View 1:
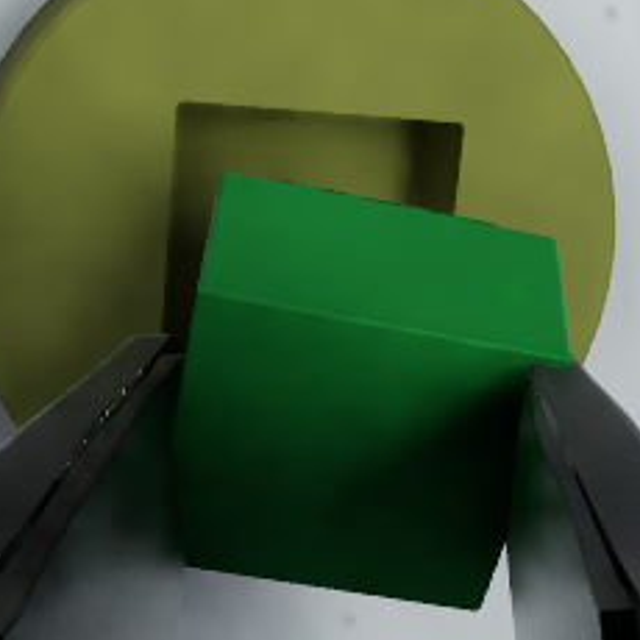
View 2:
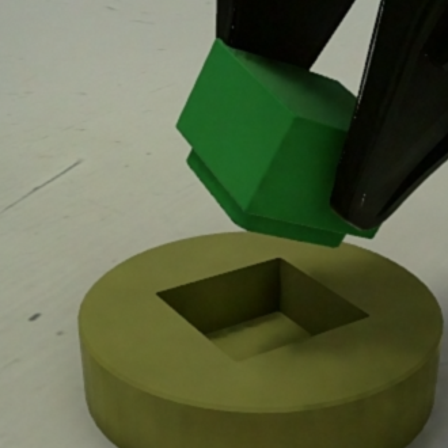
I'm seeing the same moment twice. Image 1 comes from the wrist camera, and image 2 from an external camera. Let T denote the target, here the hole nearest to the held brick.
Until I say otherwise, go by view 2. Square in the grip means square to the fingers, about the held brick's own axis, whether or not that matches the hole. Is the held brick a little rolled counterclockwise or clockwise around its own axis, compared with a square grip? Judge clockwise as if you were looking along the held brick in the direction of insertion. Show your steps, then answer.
Across its leading end, its midline runs from (207, 191) to (311, 215)
Square in the fingers, that would run from (215, 200) to (303, 207)
So it's rolled about 13° clockwise
Answer: Clockwise
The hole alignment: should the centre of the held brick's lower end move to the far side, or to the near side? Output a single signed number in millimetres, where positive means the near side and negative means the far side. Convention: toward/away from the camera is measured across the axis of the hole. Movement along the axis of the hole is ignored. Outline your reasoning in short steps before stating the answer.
View 2: leading end at (262, 203), hole at (260, 304)
View 1: leading end at (360, 308), hole at (312, 255)
Let g be the gap along the axis, d the offset away from view 2's camera, and s the offset to the right in view 2
s ≈ 0.1 mm
In view 2 it looks 19.8 mm out along the axis: 0.87 g + 0.48 d = 19.8
In view 1 it looks 7.1 mm out along the axis: 0.32 g + 0.94 d + 0.14 s = 7.1
Solving: g = 22.9 mm, d = -0.3 mm
Answer: -0.3
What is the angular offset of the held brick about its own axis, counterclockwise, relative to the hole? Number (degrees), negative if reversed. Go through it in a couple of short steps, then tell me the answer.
Across its leading end, its midline runs from (207, 191) to (311, 215)
Matched to the hole, that would run from (209, 194) to (309, 212)
So it's rolled about 4° clockwise
Answer: -4
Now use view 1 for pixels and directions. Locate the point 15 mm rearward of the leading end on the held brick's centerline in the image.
(355, 402)
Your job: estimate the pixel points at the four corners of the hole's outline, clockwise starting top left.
(177, 100), (464, 123), (433, 394), (157, 390)
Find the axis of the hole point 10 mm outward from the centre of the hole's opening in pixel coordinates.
(333, 277)
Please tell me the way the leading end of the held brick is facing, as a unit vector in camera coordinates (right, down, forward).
[-0.04, -0.61, 0.79]
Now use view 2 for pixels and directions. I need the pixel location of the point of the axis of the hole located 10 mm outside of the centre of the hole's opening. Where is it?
(260, 261)
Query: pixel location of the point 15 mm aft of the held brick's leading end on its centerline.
(297, 137)
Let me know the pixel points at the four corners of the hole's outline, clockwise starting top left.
(154, 293), (279, 256), (371, 316), (235, 362)
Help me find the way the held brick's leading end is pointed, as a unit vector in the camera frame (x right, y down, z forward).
[-0.44, 0.79, 0.43]
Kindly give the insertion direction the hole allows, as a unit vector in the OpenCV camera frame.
[0.00, 0.87, 0.49]
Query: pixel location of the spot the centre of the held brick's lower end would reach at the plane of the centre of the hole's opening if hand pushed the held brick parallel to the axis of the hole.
(260, 304)
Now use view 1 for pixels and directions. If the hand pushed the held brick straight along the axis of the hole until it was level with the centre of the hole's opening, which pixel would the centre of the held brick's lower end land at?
(311, 256)
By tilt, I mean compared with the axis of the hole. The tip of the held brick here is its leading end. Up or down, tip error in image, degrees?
Up 20°
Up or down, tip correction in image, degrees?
Down 20°
